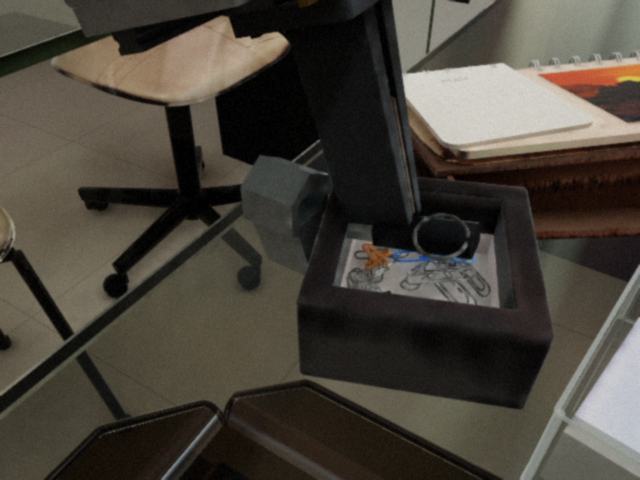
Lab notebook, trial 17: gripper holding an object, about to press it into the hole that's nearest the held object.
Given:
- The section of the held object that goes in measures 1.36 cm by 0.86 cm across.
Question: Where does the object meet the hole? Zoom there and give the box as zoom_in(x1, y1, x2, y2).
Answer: zoom_in(220, 70, 470, 320)
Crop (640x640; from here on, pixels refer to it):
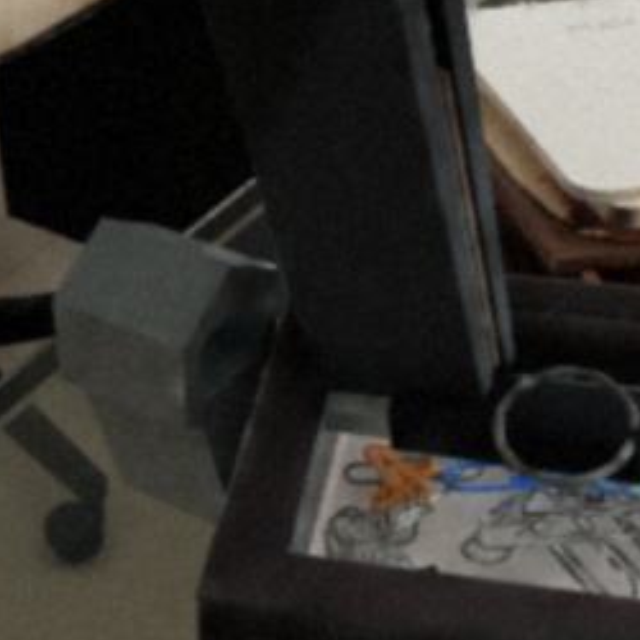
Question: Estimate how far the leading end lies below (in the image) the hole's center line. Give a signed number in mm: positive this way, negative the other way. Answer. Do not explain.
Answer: 1.4
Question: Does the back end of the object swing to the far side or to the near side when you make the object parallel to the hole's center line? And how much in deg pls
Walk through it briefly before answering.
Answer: If it were straight, the object would be seen about 68° from end-on
It's seen about 65° from end-on
Its back end leans 68 - 65 = 3° to the near side, so its leading end points to the far side
Answer: 3° to the far side
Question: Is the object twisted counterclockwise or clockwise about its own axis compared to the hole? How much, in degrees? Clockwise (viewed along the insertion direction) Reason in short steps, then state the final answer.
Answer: Across its leading end, its midline runs from (335, 384) to (339, 409)
Matched to the hole, that would run from (335, 384) to (339, 409)
So it's rolled about 0°
Answer: 0°
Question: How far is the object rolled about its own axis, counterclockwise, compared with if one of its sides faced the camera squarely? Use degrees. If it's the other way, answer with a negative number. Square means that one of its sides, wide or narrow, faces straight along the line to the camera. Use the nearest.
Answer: 36
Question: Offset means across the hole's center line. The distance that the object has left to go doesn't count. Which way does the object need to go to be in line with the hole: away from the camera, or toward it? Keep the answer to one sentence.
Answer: It needs to go toward the camera.
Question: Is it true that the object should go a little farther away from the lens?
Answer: No
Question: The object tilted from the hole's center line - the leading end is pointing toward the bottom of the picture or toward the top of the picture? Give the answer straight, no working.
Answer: down
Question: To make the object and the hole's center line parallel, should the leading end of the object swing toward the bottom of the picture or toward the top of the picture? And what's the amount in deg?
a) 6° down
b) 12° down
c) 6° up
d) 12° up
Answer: d
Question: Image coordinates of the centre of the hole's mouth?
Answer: (233, 347)
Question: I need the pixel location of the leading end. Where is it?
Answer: (337, 397)
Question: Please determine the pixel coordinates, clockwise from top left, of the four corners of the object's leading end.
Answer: (352, 363), (356, 388), (322, 431), (318, 406)
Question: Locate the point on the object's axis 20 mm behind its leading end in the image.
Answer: (463, 413)
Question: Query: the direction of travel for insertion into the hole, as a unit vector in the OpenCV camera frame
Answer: [-0.84, -0.34, 0.42]
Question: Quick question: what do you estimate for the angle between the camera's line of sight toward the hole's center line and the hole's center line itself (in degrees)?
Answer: 63
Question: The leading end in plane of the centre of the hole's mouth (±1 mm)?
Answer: no
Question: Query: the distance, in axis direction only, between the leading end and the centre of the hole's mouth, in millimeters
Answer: 17.4
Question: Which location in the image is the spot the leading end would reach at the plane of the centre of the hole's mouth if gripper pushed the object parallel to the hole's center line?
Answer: (241, 360)
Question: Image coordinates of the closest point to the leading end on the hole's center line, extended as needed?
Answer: (331, 384)
